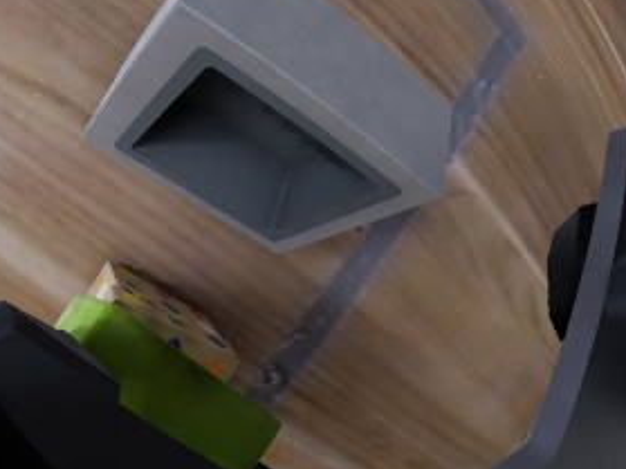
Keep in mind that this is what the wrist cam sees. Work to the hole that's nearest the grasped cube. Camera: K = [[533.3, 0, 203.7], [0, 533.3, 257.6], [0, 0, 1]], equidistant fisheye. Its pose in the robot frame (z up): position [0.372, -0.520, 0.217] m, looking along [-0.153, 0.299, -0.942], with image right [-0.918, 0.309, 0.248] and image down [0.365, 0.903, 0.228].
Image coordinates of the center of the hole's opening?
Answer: [246, 165]
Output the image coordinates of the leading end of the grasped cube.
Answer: [171, 352]
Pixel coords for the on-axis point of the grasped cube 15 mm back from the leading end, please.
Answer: [142, 394]
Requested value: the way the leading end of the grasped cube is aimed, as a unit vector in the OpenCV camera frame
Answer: [0.55, -0.80, 0.24]
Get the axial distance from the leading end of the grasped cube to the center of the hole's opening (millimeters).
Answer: 58.2 mm
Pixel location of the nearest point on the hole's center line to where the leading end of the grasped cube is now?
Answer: [177, 343]
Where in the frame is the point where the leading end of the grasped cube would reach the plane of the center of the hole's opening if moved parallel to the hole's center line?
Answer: [235, 187]
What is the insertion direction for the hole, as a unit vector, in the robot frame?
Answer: [-0.68, -0.57, -0.46]
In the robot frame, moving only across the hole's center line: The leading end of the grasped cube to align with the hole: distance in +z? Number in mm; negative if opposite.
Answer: 12.5
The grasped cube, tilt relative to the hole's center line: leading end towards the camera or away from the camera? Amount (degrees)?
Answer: towards, 7°
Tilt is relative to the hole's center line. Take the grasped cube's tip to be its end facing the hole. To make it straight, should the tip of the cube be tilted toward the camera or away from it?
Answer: The tip should be tilted 7° away from the camera.
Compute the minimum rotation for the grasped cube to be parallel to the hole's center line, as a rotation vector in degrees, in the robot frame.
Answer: [4, -12, 8]
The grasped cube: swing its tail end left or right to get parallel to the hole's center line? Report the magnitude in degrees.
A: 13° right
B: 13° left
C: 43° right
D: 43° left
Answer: A
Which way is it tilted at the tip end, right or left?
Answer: right
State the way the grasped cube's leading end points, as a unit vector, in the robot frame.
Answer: [-0.83, -0.48, -0.27]
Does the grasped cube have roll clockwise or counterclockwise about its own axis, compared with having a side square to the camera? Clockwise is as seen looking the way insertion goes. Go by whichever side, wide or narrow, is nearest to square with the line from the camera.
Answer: clockwise
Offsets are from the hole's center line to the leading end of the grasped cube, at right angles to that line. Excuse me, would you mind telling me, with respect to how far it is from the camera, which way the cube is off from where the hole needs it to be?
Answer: Too far from the camera
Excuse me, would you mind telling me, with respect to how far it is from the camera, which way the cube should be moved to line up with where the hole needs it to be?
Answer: Nearer the camera
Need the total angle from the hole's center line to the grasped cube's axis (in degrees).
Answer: 15°
